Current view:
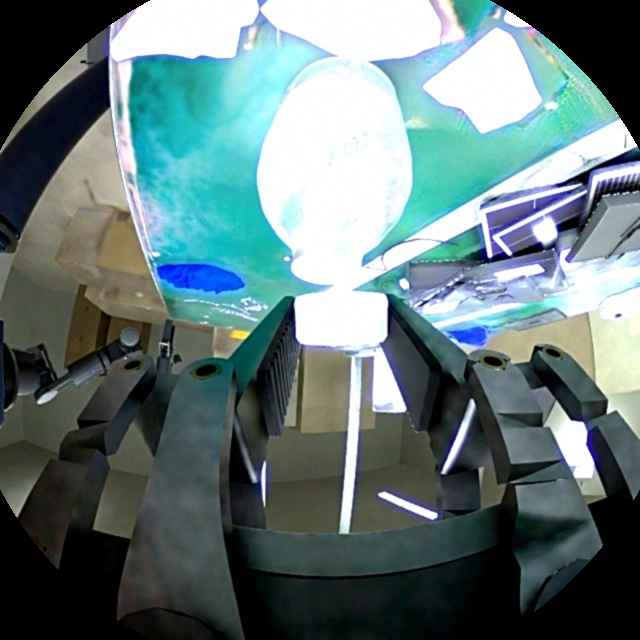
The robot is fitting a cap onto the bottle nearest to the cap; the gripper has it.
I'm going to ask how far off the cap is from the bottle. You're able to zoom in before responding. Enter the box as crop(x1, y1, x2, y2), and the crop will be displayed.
crop(250, 210, 410, 370)
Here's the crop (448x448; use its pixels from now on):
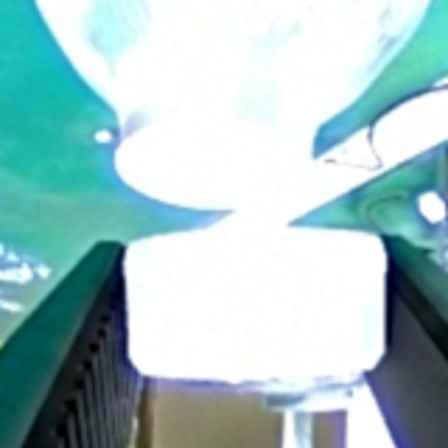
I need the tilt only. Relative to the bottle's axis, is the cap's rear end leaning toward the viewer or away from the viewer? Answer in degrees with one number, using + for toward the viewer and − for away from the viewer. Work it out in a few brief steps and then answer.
If it were straight, the cap would be seen about 70° from end-on
It's seen about 83° from end-on
Its rear end leans 83 - 70 = 13° away from the viewer, so its leading end points toward the viewer
Final answer: -13
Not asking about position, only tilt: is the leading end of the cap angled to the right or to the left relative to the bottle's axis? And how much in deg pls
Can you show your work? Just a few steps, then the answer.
Leading end at [254, 245]
10 mm back along its center line: [256, 318]
If it were straight, that would be at [252, 315]
The difference has a component of 4.7 px to the right
At about 7.32 px/mm, that's 4.7 / 7.32 = 0.6 mm
Its rear end leans asin(0.6 / 10) = 3° that way, so its leading end points to the left
Final answer: Left, 3°
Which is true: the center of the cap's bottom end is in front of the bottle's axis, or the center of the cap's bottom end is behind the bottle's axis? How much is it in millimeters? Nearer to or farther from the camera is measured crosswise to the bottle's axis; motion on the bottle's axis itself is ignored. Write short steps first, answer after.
Leading end at [254, 245], bottle at [214, 168]
Gap along the axis ≈ 14.7 mm
Pushed straight on, it lands at [256, 152]
Its miss has a component of 18.1 px toward the viewer
Scale that way ≈ 3.03 px/mm
Offset = 18.1 / 3.03 = 6.0 mm
Final answer: In front, 6.0 mm
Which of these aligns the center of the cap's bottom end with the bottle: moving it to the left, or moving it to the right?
Left
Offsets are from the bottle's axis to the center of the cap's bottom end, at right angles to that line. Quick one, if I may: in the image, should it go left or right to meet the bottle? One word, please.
left
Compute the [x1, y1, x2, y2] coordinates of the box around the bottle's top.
[117, 119, 310, 207]
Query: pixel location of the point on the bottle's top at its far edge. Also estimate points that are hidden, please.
[214, 207]
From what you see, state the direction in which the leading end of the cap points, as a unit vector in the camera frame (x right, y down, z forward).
[-0.02, -1.00, 0.03]
